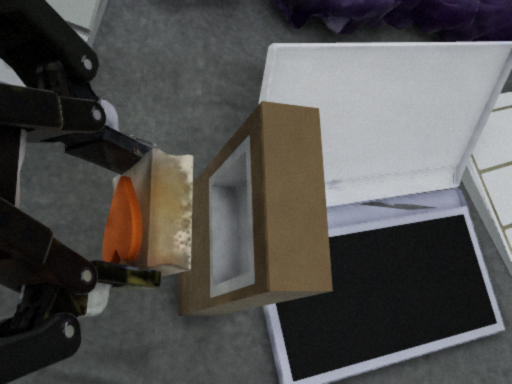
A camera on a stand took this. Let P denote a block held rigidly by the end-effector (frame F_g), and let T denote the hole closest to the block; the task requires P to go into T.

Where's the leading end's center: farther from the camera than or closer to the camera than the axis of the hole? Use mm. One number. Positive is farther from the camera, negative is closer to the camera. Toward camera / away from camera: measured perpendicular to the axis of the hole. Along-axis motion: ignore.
-1.1
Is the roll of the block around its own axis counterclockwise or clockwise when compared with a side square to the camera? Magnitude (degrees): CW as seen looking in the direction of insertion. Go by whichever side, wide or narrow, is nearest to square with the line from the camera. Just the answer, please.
counterclockwise, 13°
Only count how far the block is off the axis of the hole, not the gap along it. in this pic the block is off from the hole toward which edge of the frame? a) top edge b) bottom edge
b
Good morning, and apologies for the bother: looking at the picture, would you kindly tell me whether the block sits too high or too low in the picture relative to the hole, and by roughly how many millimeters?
Too low, by 0.7 mm
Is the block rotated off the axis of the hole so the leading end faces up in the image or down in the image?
down
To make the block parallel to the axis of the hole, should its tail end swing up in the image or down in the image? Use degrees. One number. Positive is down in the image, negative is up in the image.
4
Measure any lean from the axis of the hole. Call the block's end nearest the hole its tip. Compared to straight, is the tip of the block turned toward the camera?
No
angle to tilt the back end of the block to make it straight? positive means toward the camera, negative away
-12°
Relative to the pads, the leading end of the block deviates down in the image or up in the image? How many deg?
0°
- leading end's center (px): (167, 222)
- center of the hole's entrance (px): (228, 223)
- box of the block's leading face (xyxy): [144, 155, 194, 281]
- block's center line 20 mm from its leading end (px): (124, 217)
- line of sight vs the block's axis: 67°
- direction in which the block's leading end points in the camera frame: [0.84, 0.14, 0.53]
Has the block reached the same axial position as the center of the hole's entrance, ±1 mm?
no
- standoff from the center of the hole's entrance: 28.5 mm
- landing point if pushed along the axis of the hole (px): (229, 224)
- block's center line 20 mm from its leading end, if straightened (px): (121, 220)
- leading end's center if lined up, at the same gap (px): (167, 220)
